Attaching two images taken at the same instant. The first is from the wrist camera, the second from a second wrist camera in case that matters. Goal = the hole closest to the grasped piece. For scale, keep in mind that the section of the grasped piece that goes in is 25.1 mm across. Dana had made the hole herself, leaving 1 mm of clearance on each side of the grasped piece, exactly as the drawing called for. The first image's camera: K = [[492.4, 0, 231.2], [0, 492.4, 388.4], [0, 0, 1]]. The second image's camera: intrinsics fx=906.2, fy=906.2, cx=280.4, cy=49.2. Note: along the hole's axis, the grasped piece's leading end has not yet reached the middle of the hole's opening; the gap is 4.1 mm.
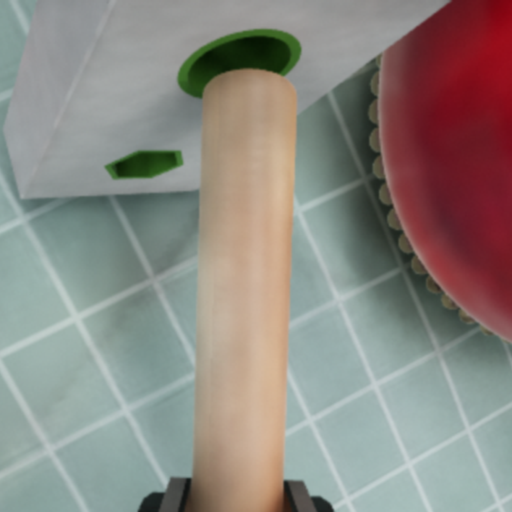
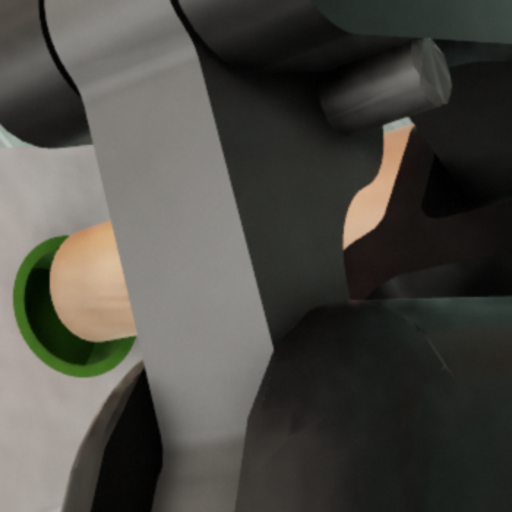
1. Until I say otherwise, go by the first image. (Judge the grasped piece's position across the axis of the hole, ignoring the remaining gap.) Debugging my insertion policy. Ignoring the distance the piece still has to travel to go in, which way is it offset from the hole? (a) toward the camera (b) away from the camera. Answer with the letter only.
b
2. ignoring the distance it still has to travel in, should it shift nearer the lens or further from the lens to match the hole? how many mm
nearer the lens, 1.8 mm
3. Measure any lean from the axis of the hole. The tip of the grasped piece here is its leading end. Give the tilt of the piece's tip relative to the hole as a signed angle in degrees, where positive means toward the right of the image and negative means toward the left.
+13°
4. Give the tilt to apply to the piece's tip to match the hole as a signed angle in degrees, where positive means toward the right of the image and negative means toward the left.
-13°
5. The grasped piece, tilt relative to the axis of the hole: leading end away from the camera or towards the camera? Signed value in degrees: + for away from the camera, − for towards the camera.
-1
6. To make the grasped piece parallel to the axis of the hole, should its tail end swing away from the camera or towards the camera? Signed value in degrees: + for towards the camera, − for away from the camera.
1
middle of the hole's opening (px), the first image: (238, 68)
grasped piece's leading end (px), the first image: (250, 85)
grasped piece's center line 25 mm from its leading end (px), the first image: (246, 186)
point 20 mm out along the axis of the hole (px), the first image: (254, 148)
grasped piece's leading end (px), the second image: (86, 286)
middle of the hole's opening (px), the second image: (79, 303)
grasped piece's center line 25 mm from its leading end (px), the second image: (168, 265)
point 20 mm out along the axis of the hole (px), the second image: (128, 273)
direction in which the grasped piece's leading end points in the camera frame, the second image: [-0.80, 0.31, 0.51]
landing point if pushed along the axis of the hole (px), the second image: (77, 292)
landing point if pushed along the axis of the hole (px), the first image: (247, 69)
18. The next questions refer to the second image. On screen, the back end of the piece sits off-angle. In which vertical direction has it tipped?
Down
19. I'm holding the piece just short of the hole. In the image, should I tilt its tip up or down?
Down
